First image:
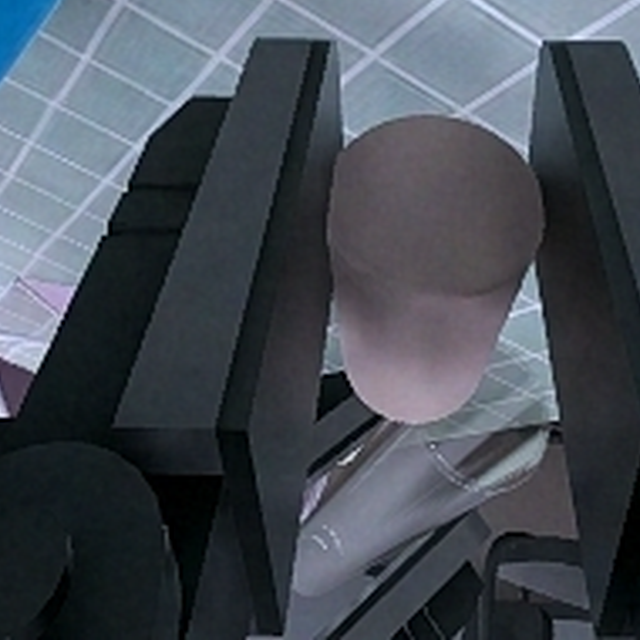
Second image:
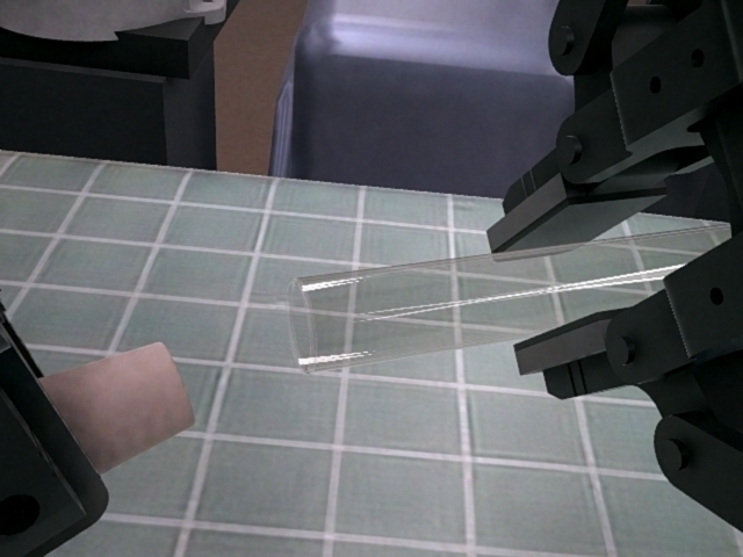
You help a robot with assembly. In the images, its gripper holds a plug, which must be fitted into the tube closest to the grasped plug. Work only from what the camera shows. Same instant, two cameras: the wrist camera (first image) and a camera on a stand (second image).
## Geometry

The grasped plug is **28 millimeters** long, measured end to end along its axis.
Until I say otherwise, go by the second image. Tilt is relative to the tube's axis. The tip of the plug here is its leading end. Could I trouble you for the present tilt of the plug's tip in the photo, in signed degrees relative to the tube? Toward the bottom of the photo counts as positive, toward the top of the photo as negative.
-14°
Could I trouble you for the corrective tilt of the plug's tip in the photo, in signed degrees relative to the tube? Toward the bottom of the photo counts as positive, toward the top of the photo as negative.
+14°
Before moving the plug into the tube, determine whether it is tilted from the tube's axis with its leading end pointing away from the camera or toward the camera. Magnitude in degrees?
Away, 2°
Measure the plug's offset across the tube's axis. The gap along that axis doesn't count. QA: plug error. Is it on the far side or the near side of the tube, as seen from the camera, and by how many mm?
Near side, 13.8 mm
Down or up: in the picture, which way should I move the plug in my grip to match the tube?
up
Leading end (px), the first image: [413, 351]
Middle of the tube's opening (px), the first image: [484, 408]
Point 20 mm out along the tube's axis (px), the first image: [531, 366]
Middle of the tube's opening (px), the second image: [297, 326]
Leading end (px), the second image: [178, 382]
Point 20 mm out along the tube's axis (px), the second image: [194, 341]
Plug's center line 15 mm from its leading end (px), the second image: [91, 418]
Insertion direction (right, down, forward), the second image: [0.94, -0.12, 0.31]
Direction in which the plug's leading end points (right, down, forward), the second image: [0.87, -0.35, 0.35]
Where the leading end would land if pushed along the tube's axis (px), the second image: [319, 360]
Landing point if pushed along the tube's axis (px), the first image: [372, 409]
